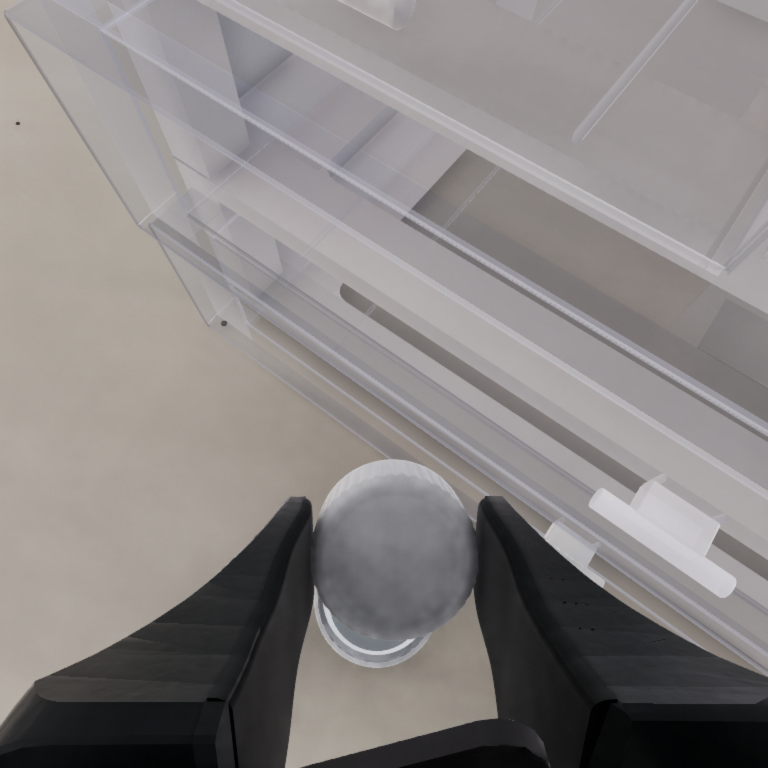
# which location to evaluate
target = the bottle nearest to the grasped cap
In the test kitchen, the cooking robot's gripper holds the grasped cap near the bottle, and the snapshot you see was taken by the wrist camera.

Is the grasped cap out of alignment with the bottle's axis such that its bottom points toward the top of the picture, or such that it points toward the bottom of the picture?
Up
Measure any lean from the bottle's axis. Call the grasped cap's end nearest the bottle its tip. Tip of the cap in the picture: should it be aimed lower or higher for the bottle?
lower
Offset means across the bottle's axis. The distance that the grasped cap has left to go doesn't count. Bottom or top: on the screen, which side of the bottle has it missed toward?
top
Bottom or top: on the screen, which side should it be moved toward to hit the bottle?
bottom
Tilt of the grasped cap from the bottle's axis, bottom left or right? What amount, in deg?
0°
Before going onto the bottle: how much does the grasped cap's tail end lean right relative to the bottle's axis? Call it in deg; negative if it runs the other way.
0
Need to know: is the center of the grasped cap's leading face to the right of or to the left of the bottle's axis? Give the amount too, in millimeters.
Right, 3 mm
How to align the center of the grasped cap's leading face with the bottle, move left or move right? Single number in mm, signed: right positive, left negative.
-3
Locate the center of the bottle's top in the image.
[377, 593]
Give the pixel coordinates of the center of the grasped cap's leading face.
[392, 532]
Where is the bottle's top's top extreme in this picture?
[377, 531]
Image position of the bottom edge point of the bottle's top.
[377, 660]
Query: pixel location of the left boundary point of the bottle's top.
[317, 593]
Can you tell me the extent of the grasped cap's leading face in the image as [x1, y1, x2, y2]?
[317, 458, 466, 604]
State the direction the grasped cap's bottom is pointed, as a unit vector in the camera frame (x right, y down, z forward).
[-0.02, -0.06, 1.00]
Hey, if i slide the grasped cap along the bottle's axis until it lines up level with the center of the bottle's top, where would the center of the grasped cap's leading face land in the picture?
[390, 541]
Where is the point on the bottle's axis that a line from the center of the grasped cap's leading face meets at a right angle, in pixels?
[378, 590]
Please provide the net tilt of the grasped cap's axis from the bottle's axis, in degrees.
27°
